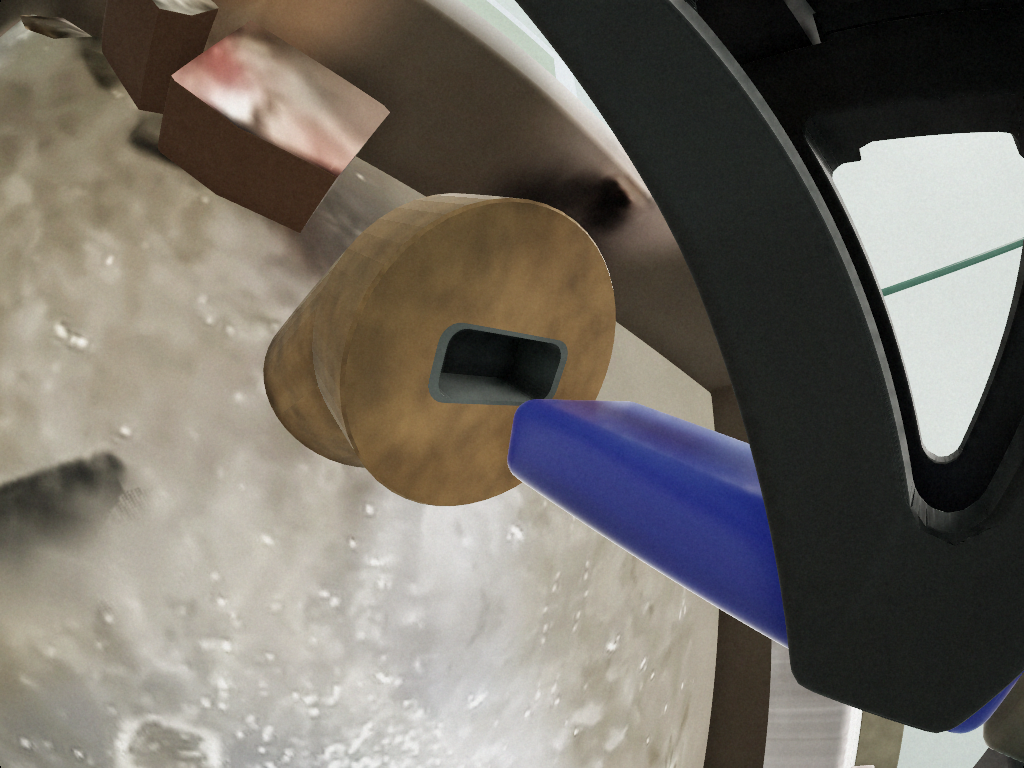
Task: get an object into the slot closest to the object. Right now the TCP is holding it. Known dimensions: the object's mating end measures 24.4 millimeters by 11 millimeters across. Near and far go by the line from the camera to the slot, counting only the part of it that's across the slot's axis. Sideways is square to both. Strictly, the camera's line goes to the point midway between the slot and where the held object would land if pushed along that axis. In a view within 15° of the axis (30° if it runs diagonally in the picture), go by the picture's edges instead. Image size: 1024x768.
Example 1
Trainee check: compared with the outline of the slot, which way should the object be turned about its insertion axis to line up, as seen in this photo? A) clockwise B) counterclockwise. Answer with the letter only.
A

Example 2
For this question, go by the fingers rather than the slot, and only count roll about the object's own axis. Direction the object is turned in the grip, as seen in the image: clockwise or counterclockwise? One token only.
clockwise

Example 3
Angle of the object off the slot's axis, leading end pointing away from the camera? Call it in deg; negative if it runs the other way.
8

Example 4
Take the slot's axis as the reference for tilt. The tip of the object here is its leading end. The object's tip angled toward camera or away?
away

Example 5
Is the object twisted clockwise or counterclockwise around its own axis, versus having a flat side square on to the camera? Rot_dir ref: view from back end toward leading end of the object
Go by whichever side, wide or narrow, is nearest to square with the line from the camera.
counterclockwise

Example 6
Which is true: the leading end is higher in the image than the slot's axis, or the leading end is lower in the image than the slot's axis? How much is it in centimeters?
lower, 0.27 cm

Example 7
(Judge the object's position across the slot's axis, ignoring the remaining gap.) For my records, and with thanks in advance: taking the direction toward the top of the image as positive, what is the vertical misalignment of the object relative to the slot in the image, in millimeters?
-2.7 mm

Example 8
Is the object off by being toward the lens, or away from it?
Away from the lens, 1.4 mm.

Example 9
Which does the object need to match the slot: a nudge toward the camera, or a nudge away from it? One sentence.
It needs a nudge toward the camera.

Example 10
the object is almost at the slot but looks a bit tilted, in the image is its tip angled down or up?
its tip is angled down.

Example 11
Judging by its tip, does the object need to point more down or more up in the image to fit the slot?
up
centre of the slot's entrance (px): (505, 369)
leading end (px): (569, 431)
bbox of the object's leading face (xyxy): [501, 396, 624, 468]
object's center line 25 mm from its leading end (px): (716, 502)
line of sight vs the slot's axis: 43°
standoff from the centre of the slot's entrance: 1.72 cm
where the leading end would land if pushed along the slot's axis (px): (501, 385)
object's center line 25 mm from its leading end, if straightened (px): (712, 527)
